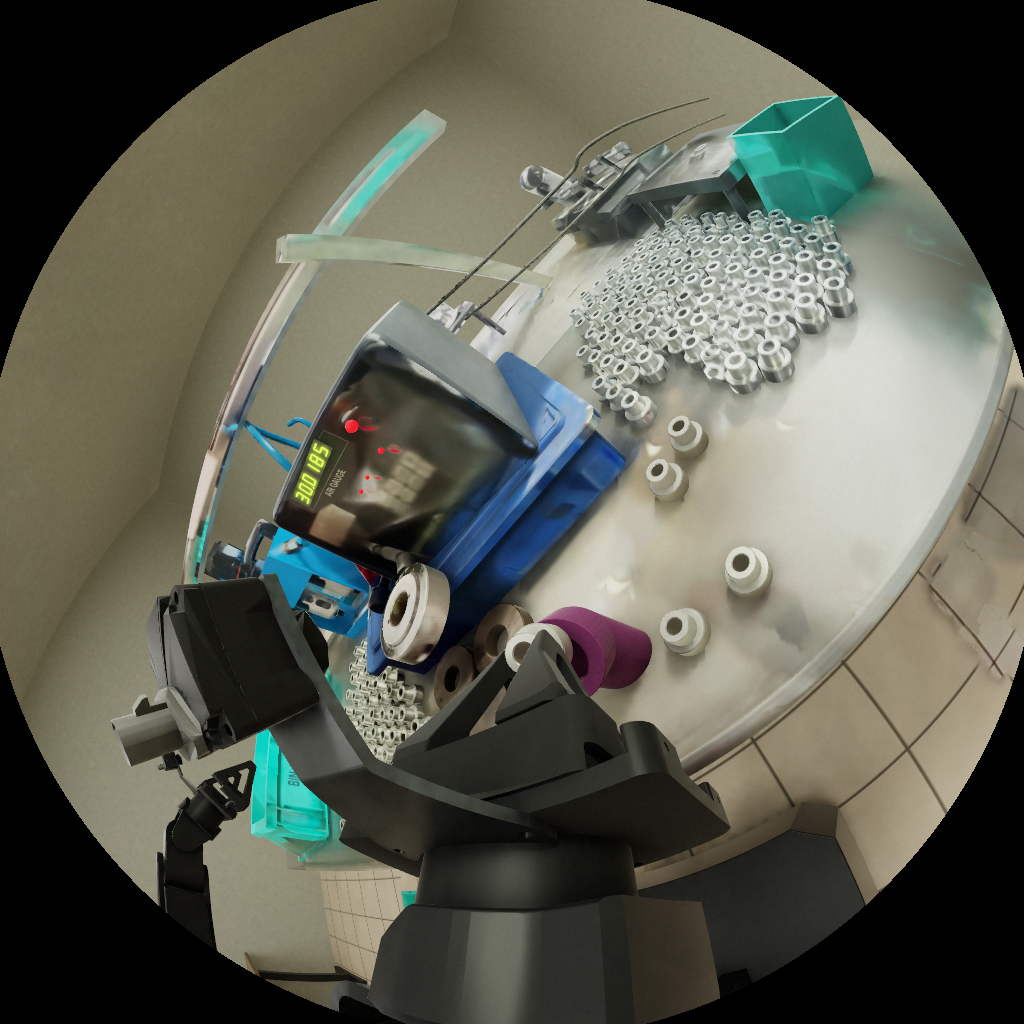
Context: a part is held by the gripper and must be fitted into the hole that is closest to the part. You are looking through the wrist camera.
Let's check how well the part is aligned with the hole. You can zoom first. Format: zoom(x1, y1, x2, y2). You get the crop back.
zoom(480, 560, 640, 720)
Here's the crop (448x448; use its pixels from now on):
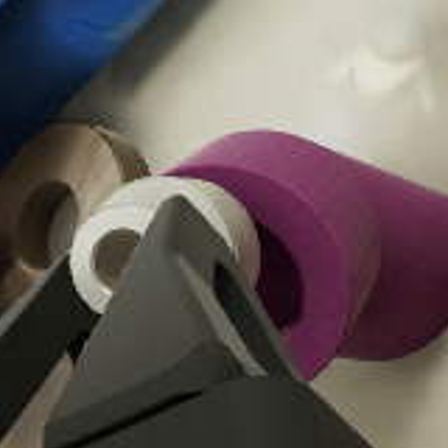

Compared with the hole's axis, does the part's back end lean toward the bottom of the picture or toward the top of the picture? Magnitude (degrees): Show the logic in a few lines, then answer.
Leading end at (183, 257)
20 mm back along its center line: (137, 261)
If it were straight, that would be at (139, 295)
The difference has a component of 31.1 px toward the top of the picture
At about 5.49 px/mm, that's 31.1 / 5.49 = 5.7 mm
Its back end leans asin(5.7 / 20) = 17° that way, so its leading end points toward the bottom of the picture
Answer: 17° up

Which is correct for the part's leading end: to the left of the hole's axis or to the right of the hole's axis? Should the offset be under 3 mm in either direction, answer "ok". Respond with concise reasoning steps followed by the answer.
Leading end at (183, 257), hole at (221, 289)
Gap along the axis ≈ 7.1 mm
Pushed straight in, it lands at (197, 245)
Its miss has a component of 26.3 px to the left
Scale that way ≈ 5.04 px/mm
Offset = 26.3 / 5.04 = 5.2 mm
Answer: Left

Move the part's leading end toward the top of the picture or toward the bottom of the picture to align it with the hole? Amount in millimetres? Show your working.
Leading end at (183, 257), hole at (221, 289)
Gap along the axis ≈ 7.1 mm
Pushed straight in, it lands at (197, 245)
Its miss has a component of 40.6 px toward the top of the picture
Scale that way ≈ 4.83 px/mm
Offset = 40.6 / 4.83 = 8.4 mm
Answer: 8.4 mm down
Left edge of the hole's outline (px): (143, 277)
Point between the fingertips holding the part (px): (140, 250)
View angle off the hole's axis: 29°
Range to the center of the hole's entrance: 19.8 cm
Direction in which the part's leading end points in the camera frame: [0.46, 0.30, 0.84]
